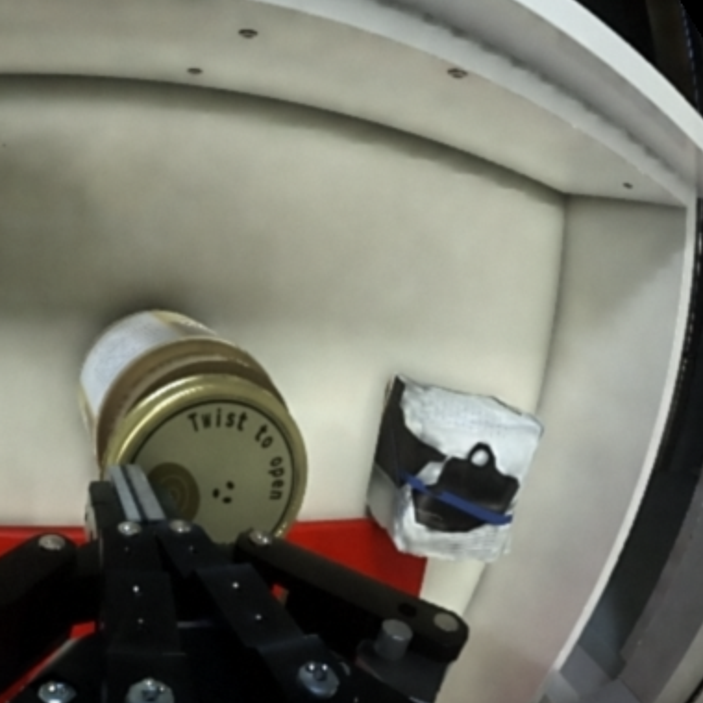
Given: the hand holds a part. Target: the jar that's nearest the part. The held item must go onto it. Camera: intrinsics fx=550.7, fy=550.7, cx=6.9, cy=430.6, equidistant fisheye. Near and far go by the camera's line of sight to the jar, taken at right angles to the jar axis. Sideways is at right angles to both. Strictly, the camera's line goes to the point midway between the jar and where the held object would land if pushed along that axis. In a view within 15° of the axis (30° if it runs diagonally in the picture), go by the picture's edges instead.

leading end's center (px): [204, 481]
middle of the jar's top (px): [207, 455]
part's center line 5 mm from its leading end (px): [209, 487]
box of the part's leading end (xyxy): [98, 374, 299, 576]
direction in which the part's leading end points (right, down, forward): [0.01, -0.27, 0.96]
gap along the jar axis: 0.60 cm
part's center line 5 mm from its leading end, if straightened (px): [209, 488]
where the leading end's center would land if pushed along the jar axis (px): [199, 473]

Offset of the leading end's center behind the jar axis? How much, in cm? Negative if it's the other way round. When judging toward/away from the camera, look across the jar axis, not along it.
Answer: +0.42

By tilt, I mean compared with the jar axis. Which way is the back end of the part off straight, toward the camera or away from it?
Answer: Toward the camera, by 4°.

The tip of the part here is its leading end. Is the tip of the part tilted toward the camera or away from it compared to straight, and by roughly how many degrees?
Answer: Away from the camera, 4°

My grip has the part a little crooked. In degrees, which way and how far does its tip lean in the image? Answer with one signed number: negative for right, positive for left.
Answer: 4°

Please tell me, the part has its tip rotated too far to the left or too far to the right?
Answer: Too far to the left.
